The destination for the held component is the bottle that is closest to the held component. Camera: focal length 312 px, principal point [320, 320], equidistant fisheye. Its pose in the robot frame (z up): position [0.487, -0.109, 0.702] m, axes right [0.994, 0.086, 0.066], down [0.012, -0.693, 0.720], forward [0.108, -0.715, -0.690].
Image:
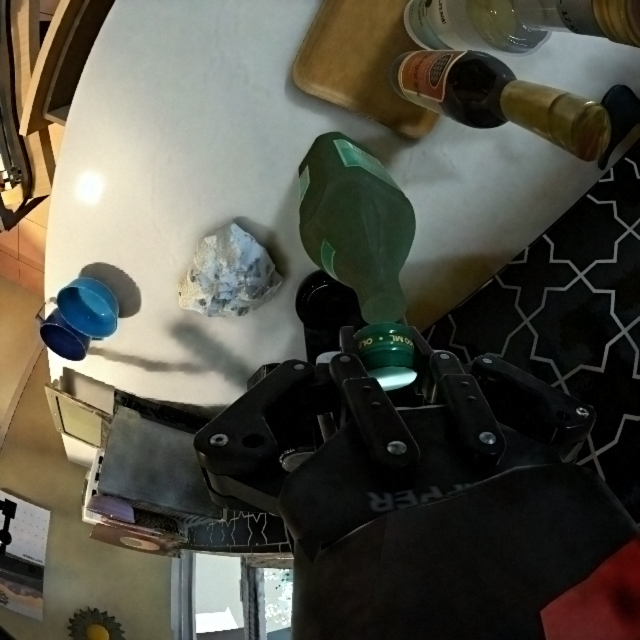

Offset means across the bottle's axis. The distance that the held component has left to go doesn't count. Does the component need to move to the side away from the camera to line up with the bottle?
No
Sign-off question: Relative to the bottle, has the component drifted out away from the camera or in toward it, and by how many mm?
Out away from the camera, 3.6 mm
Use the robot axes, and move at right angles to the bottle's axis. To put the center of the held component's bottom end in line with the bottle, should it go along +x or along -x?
+x
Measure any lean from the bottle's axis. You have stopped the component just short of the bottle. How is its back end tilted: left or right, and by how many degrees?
Left, 6.3°
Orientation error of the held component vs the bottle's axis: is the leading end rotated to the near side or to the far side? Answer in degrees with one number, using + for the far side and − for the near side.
-7.6
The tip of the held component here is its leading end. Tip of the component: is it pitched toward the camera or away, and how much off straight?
Toward, 7.6°
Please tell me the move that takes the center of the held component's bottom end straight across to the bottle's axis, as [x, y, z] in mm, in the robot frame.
[3.5, 5.5, 0.0]
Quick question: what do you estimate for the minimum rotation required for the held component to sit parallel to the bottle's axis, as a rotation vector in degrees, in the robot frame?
[-10, 3, 0]
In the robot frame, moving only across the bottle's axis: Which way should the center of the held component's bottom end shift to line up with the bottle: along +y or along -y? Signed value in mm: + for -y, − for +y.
-5.5
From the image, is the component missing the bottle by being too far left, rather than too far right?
Yes
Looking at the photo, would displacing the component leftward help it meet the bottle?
No
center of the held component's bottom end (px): [381, 338]
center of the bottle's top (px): [384, 310]
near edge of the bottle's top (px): [380, 293]
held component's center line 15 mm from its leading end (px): [384, 364]
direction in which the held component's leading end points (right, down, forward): [0.00, -0.82, 0.57]
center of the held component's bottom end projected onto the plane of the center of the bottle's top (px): [376, 317]
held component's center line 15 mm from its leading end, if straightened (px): [387, 361]
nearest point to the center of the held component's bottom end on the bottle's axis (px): [390, 330]
